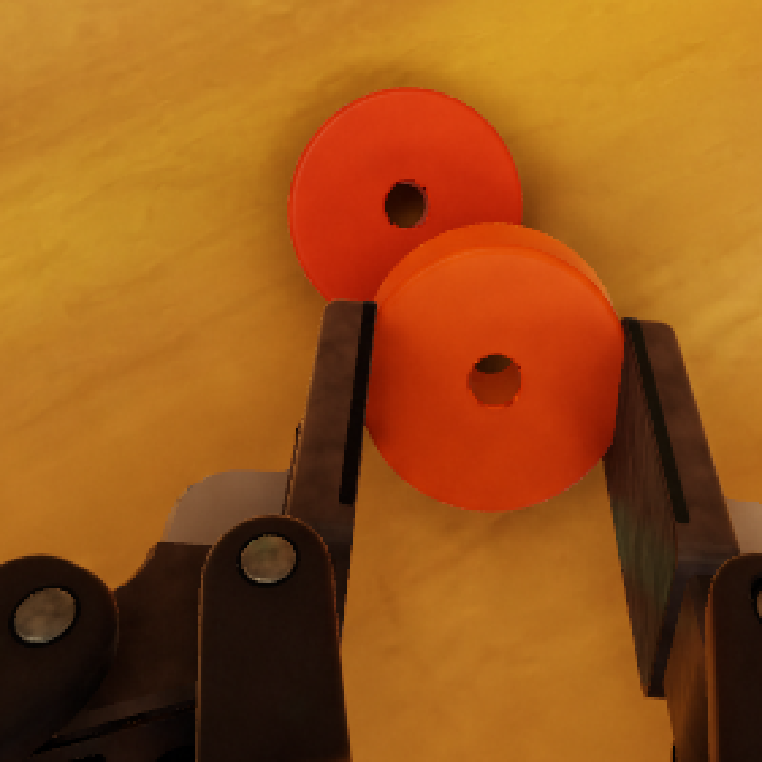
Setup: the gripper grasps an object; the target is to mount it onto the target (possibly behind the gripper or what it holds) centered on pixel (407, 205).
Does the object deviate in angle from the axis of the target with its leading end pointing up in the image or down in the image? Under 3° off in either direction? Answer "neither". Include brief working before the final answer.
Leading end at (490, 347)
10 mm back along its center line: (495, 382)
If it were straight, that would be at (502, 357)
The difference has a component of 26.1 px down in the image
At about 8.17 px/mm, that's 26.1 / 8.17 = 3.2 mm
Its rear end leans asin(3.2 / 10) = 19° that way, so its leading end points up in the image
=> up
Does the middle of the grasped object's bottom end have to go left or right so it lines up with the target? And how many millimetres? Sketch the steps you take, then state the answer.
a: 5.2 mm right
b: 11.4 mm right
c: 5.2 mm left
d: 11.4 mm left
Leading end at (490, 347), target at (407, 205)
Gap along the axis ≈ 10.2 mm
Pushed straight on, it lands at (480, 339)
Its miss has a component of 74.6 px right
Scale that way ≈ 6.52 px/mm
Offset = 74.6 / 6.52 = 11.4 mm
=> d
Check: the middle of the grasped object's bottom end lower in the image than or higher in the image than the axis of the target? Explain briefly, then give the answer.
Leading end at (490, 347), target at (407, 205)
Gap along the axis ≈ 10.2 mm
Pushed straight on, it lands at (480, 339)
Its miss has a component of 134.9 px down in the image
Scale that way ≈ 6.9 px/mm
Offset = 134.9 / 6.9 = 19.6 mm
=> lower
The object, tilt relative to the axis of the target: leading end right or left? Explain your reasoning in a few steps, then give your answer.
Leading end at (490, 347)
10 mm back along its center line: (495, 382)
If it were straight, that would be at (502, 357)
The difference has a component of 5.9 px left
At about 7.48 px/mm, that's 5.9 / 7.48 = 0.8 mm
Its rear end leans asin(0.8 / 10) = 5° that way, so its leading end points right
=> right
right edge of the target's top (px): (524, 205)
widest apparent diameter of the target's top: 245 px
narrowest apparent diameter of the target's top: 233 px
